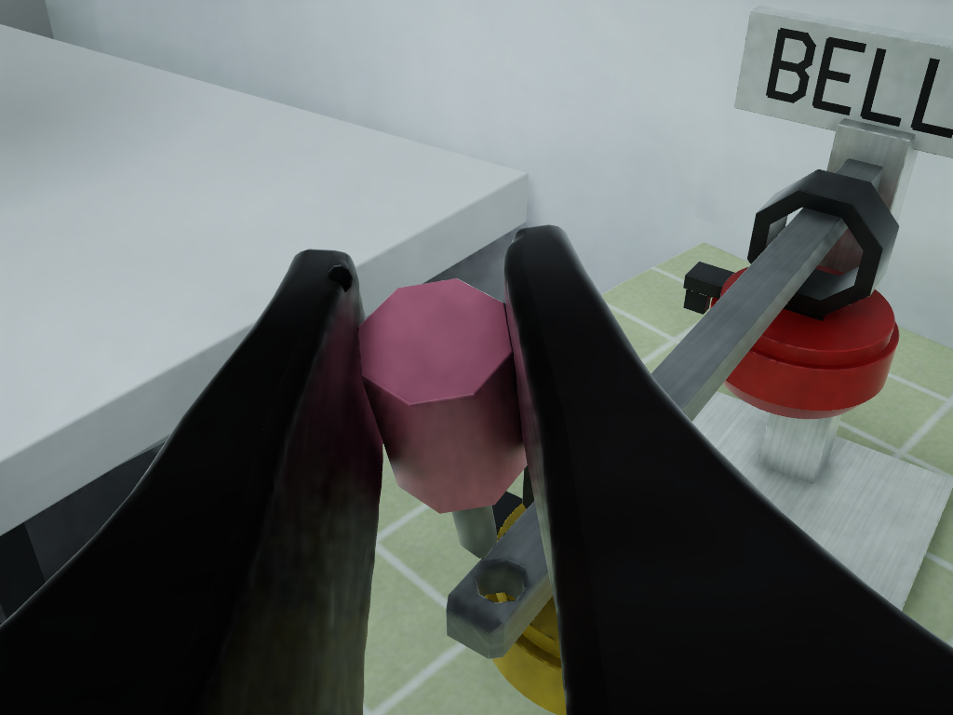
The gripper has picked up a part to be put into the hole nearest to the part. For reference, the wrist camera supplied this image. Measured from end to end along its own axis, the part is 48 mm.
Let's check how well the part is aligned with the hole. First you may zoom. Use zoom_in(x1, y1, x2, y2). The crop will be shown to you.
zoom_in(280, 270, 640, 630)
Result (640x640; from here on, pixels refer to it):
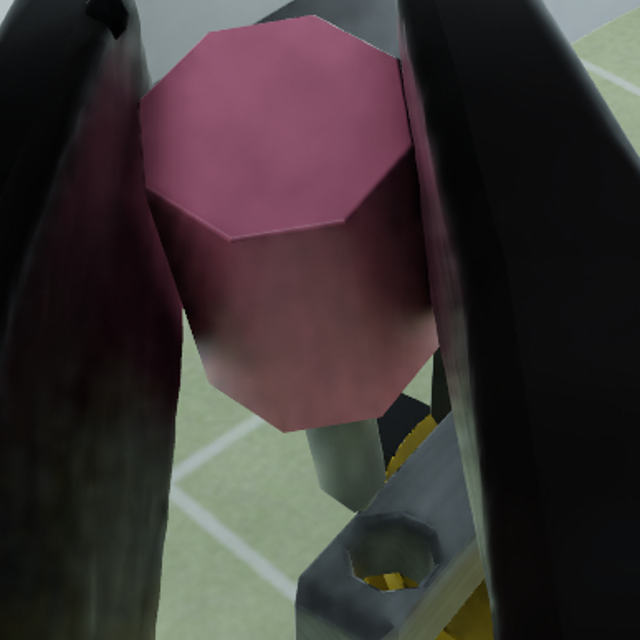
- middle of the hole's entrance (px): (391, 551)
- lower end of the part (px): (358, 500)
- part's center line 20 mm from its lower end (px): (329, 371)
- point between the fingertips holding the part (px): (282, 61)
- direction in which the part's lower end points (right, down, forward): [0.10, 0.60, 0.80]
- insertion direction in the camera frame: [-0.01, 0.82, 0.58]
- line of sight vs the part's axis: 26 degrees
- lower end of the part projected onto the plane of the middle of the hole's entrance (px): (357, 520)
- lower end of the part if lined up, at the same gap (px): (392, 531)
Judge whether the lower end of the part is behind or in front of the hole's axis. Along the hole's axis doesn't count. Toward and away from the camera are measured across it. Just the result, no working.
behind
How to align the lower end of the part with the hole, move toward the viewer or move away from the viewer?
toward
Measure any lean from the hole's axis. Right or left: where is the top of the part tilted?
left
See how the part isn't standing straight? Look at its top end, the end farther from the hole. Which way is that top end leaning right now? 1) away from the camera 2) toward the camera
2
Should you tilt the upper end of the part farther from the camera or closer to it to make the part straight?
farther
